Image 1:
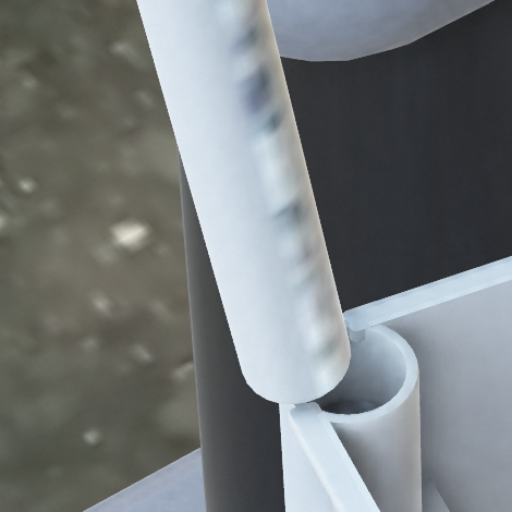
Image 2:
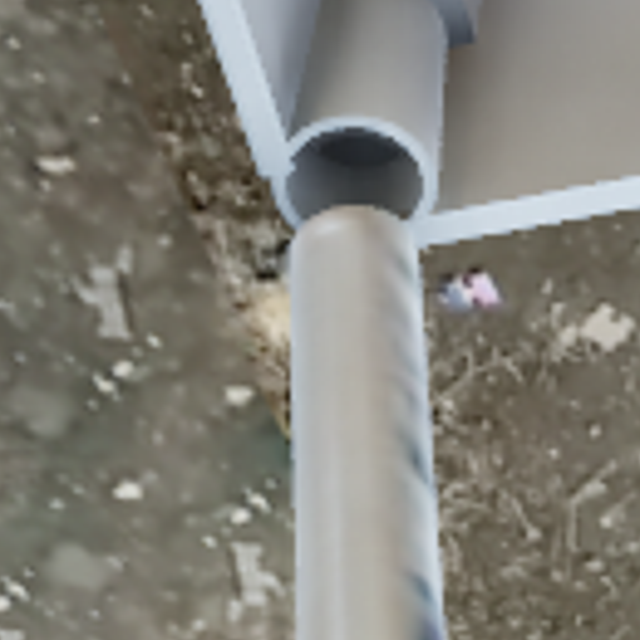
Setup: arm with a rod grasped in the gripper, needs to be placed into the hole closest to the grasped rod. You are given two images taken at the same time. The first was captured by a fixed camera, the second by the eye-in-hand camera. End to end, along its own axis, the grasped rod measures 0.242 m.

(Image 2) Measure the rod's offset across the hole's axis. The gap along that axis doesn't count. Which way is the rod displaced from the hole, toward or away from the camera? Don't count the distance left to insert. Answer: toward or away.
away
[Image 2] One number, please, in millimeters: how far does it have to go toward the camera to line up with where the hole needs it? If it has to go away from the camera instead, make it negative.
+7 mm
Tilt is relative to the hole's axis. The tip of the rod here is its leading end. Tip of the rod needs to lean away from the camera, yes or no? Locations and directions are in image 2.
Yes
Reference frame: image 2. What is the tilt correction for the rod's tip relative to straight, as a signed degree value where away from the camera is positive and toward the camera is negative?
+7°
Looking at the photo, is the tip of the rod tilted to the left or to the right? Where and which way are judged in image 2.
To the left.
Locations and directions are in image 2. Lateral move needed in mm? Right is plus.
-1 mm
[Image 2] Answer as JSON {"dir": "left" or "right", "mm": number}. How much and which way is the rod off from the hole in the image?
{"dir": "right", "mm": 1}
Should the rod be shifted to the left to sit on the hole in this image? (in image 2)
Yes
